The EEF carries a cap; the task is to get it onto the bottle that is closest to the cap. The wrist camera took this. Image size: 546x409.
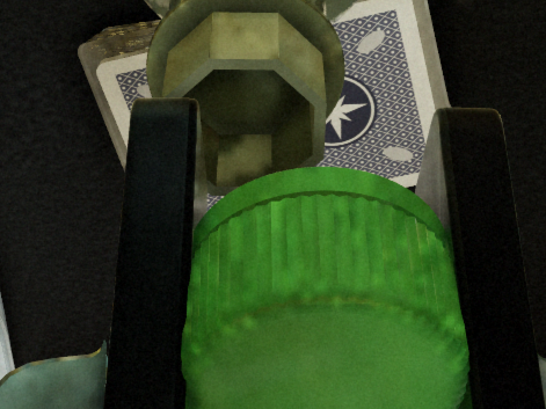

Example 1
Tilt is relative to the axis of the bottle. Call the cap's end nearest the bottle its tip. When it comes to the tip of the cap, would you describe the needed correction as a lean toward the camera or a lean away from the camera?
Away

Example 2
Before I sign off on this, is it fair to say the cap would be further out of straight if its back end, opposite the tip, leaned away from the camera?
Yes

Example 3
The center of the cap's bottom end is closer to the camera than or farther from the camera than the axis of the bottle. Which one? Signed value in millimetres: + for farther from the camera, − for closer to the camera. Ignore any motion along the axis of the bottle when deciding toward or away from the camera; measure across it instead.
-1.7

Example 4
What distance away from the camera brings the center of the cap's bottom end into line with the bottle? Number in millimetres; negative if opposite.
1.7

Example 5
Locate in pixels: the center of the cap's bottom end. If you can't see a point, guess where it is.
(318, 263)

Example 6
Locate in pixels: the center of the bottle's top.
(243, 130)

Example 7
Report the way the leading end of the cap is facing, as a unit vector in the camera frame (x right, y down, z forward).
[-0.02, -0.64, 0.76]

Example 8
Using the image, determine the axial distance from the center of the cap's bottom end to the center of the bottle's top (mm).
27.1 mm

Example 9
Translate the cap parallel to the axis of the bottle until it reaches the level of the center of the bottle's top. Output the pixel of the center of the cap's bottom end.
(308, 118)

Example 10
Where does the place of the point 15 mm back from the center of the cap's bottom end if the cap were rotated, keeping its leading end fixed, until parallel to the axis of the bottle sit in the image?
(324, 374)

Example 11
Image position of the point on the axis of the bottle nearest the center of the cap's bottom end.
(238, 277)
